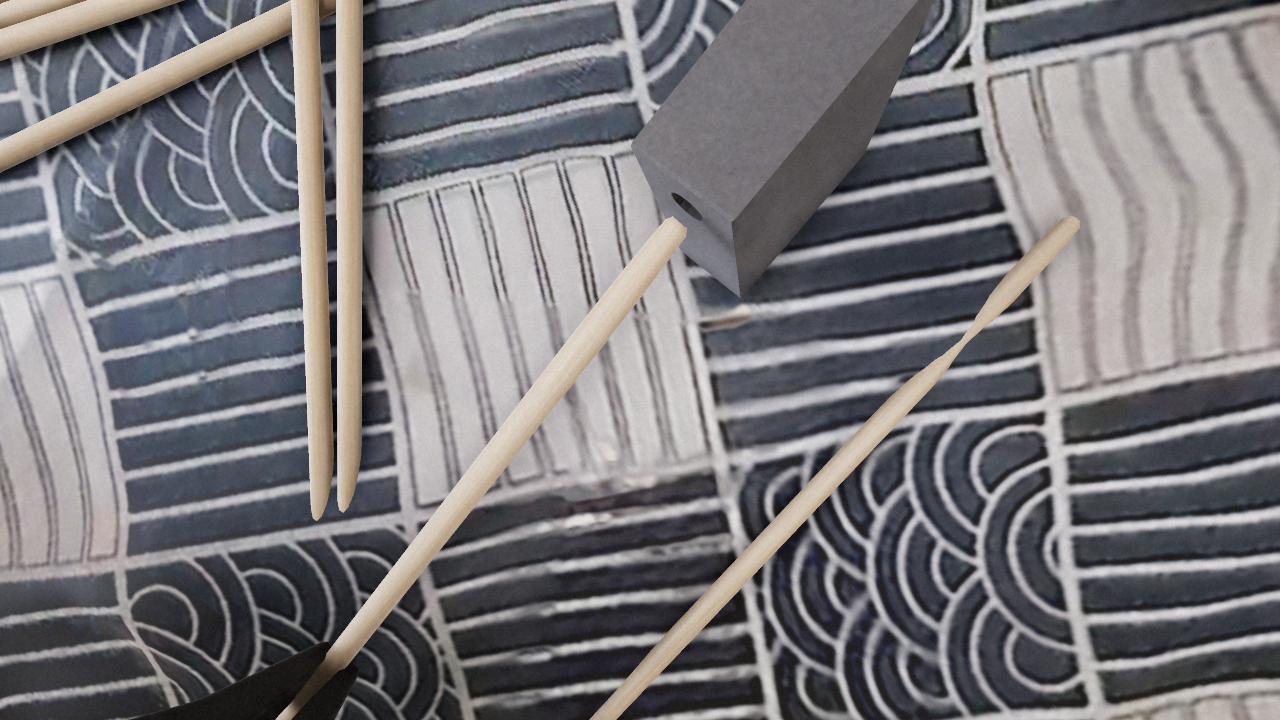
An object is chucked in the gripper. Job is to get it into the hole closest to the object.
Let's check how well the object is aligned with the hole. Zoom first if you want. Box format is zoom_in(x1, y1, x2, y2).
zoom_in(580, 150, 770, 340)
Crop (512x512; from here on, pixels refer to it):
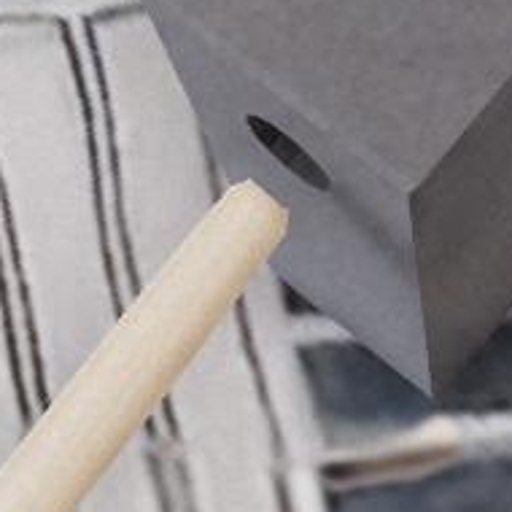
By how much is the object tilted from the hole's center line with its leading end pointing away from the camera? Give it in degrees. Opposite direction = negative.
-12
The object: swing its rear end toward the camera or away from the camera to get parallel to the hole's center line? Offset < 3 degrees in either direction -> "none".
toward
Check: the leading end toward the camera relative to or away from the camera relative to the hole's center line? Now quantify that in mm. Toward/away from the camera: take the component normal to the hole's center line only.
toward, 2.1 mm
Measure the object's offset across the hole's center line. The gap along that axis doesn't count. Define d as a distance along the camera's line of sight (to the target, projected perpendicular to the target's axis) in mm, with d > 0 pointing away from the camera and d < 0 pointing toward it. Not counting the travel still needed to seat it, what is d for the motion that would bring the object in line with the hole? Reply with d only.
2.1
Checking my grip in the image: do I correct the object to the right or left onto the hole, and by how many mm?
Left, 0.6 mm
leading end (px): [269, 195]
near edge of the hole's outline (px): [297, 144]
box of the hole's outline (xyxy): [246, 114, 333, 192]
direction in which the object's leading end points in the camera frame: [0.62, -0.74, -0.28]
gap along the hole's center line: 2.9 mm
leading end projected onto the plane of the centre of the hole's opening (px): [302, 155]
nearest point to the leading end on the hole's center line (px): [257, 193]
